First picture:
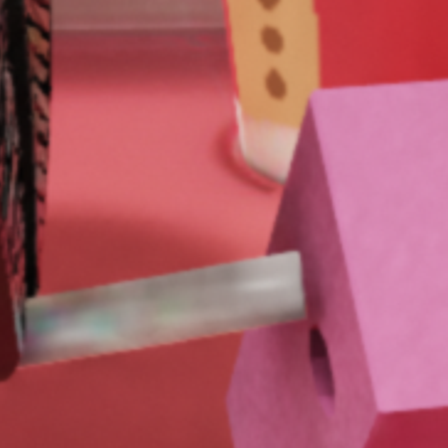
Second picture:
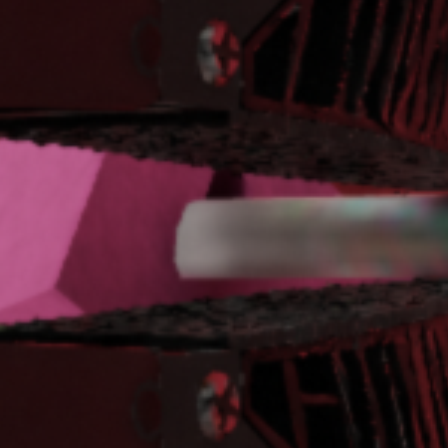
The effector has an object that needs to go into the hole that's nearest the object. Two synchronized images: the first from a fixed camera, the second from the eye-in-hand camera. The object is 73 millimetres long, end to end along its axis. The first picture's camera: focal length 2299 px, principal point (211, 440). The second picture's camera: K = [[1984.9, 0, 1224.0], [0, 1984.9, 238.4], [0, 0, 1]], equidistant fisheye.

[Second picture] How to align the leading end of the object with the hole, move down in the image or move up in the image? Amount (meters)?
Up, 0.0008 m

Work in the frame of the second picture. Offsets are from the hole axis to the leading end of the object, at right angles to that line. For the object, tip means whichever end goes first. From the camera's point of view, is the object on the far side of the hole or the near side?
The near side

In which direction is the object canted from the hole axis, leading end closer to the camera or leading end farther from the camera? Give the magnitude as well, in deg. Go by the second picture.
Closer, 7°
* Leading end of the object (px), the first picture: (302, 284)
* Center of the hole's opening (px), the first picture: (321, 370)
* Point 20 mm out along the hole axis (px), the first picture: (144, 388)
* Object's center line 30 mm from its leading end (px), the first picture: (39, 326)
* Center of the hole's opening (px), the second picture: (231, 214)
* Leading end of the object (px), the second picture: (189, 238)
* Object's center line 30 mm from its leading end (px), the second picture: (422, 239)
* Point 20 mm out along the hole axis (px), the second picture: (355, 166)
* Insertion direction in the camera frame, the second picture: [-0.93, 0.25, 0.26]
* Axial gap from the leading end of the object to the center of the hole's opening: 0.0015 m
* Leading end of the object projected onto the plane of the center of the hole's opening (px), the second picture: (180, 242)
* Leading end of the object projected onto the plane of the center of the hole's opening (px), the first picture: (316, 283)

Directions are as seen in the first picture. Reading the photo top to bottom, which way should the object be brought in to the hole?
Toward the bottom

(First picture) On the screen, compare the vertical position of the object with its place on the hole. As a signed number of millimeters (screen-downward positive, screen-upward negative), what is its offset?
-9.7 mm
